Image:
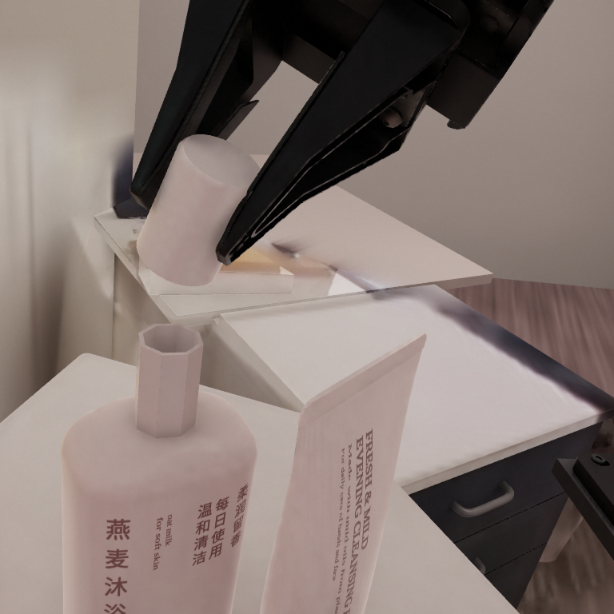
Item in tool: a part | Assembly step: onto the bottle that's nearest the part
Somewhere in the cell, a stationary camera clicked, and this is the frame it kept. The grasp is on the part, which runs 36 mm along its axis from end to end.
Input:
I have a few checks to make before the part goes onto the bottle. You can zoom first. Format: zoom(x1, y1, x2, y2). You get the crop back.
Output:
zoom(20, 50, 350, 380)
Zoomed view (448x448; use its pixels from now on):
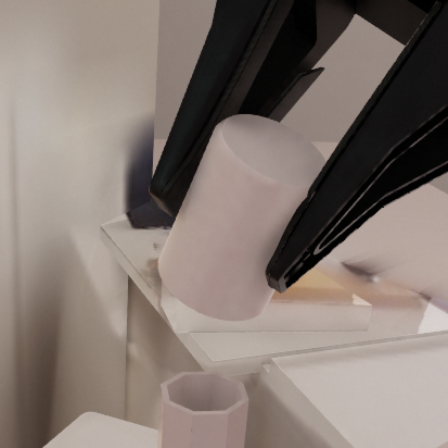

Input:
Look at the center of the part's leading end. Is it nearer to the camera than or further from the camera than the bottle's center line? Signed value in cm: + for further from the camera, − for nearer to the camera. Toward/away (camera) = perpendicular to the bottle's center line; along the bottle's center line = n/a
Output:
0.49

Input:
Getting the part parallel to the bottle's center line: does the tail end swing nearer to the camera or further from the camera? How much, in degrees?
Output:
further, 16 deg

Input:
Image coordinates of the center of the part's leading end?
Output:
(215,279)

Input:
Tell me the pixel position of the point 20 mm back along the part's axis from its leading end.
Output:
(247,211)

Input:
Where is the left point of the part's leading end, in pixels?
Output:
(158,261)

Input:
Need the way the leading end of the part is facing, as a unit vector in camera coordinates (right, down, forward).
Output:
[-0.46, 0.67, 0.58]

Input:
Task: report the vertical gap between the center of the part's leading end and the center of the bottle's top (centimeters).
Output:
2.65 cm

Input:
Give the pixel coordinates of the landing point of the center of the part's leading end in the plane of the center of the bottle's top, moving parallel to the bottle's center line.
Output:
(207,381)

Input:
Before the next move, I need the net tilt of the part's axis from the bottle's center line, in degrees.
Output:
22 deg
